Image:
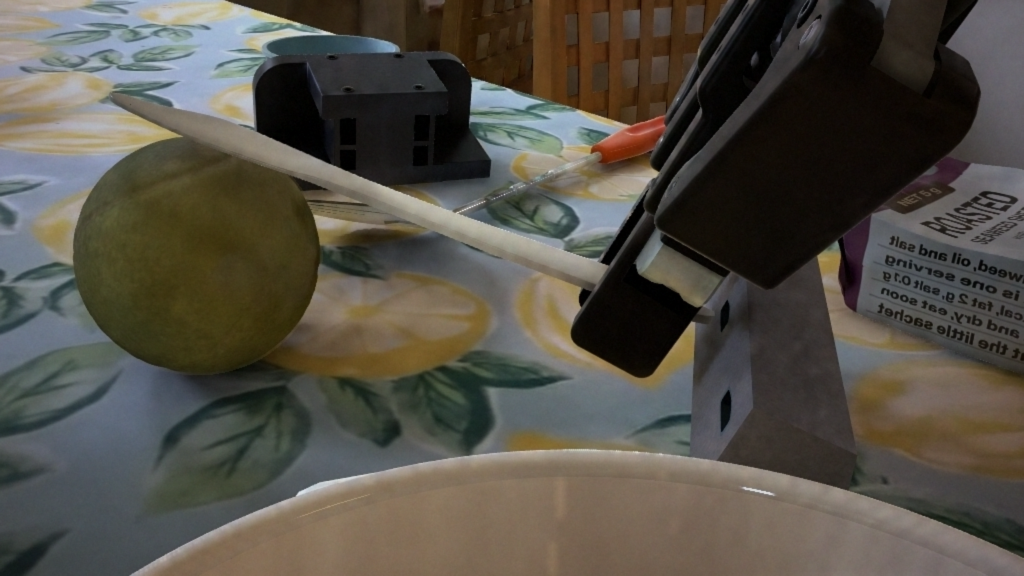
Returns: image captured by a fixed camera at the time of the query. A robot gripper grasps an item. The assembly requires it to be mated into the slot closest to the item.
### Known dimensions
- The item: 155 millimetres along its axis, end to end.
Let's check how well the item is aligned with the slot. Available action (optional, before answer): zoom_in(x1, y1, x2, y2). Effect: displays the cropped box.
zoom_in(660, 290, 760, 390)
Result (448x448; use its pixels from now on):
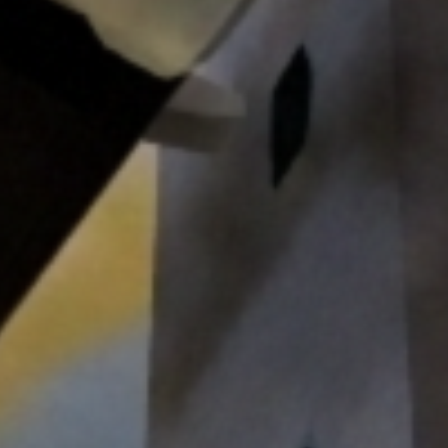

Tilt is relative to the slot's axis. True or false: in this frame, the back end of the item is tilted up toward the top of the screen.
False

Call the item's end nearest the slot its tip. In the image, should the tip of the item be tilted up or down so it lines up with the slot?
down

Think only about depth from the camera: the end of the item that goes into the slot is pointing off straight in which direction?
Toward the camera

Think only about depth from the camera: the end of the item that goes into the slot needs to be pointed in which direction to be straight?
Away from the camera

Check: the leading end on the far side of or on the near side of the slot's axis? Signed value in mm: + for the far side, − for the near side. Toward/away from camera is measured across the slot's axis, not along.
+1.6
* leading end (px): (236,127)
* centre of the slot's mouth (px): (291,110)
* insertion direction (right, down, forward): [0.91, 0.42, 0.03]
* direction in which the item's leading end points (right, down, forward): [0.94, 0.35, -0.03]
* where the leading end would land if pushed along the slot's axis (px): (268,142)
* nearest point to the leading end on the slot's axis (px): (258,95)
